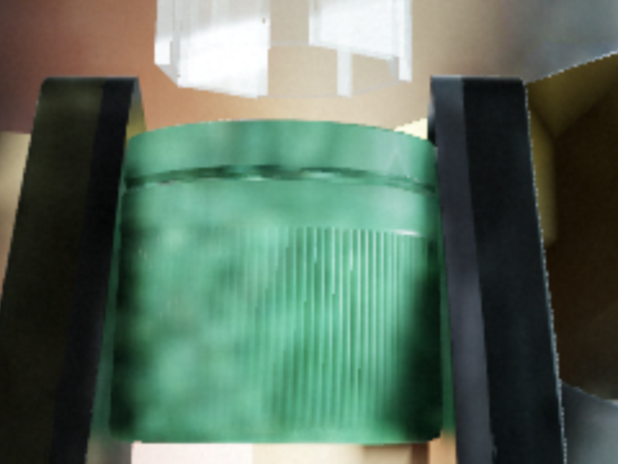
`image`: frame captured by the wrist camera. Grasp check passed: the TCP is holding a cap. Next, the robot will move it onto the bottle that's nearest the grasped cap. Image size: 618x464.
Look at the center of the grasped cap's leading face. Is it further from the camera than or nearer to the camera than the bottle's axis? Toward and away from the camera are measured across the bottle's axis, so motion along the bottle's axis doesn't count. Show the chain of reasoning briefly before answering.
Leading end at (280, 150), bottle at (286, 72)
Gap along the axis ≈ 5.7 mm
Pushed straight on, it lands at (282, 79)
Its miss has a component of 7.6 px further from the camera
Scale that way ≈ 2.85 px/mm
Offset = 7.6 / 2.85 = 2.7 mm
=> Further
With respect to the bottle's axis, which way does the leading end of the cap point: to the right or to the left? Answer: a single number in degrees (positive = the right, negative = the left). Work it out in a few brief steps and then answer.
Leading end at (280, 150)
20 mm back along its center line: (274, 426)
If it were straight, that would be at (274, 426)
The difference has a component of 0.5 px to the right
At about 13.65 px/mm, that's 0.5 / 13.65 = 0.0 mm
Its rear end leans asin(0.0 / 20) = 0° that way
=> 0
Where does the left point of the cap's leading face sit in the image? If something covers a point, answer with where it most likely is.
(121, 148)
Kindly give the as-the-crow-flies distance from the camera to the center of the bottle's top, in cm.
10.7 cm
